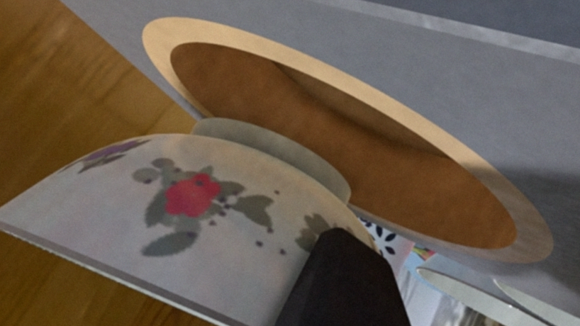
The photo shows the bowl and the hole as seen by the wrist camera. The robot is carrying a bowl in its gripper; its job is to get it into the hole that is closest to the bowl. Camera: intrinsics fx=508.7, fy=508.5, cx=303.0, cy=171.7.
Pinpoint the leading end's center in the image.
(271, 165)
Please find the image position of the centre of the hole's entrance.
(332, 159)
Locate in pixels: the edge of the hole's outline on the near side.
(377, 109)
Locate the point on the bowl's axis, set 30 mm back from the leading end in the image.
(216, 285)
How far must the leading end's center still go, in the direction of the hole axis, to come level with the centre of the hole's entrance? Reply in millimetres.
5.8 mm
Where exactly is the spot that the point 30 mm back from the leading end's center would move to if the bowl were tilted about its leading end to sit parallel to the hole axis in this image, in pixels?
(205, 279)
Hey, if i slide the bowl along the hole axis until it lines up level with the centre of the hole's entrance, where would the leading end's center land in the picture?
(283, 144)
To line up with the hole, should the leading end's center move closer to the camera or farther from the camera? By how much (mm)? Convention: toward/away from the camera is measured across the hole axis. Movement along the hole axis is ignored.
closer, 12.2 mm
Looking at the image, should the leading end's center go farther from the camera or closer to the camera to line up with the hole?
closer
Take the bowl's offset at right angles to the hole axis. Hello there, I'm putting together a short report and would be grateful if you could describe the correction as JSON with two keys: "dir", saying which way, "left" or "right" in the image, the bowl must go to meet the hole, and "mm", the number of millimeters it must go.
{"dir": "right", "mm": 11.3}
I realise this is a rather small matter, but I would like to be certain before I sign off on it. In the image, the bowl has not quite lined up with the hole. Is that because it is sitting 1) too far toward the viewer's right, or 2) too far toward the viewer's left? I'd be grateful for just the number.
2
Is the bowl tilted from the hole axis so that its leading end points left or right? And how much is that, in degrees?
left, 6 degrees
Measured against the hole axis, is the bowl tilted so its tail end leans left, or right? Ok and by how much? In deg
right, 6 degrees
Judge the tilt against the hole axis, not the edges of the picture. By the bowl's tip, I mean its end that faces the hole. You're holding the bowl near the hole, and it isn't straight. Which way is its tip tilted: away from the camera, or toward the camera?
away
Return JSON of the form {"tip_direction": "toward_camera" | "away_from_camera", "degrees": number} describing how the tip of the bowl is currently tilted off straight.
{"tip_direction": "away_from_camera", "degrees": 9}
